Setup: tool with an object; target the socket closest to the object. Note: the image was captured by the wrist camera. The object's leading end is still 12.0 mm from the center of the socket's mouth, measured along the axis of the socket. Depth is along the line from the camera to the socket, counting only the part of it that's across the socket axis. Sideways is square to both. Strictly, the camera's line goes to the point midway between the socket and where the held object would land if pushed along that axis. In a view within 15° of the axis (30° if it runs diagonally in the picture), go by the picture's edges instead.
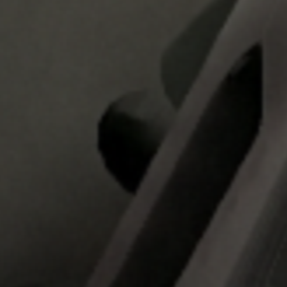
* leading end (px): [196, 89]
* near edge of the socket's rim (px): [132, 195]
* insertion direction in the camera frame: [-0.34, 0.64, 0.69]
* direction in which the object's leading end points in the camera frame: [-0.48, 0.49, 0.73]
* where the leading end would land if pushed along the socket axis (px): [151, 159]
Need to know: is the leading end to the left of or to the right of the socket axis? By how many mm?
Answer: left, 0.2 mm
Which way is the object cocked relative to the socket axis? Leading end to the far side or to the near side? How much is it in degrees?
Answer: far side, 3°
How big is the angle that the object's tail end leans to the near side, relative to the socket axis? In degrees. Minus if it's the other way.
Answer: 3
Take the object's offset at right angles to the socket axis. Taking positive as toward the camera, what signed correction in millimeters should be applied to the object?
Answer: -1.9 mm
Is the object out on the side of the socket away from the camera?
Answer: No
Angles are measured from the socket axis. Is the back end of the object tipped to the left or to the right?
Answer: right
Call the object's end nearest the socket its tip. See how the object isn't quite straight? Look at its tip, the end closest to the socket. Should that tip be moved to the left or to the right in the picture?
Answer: Right
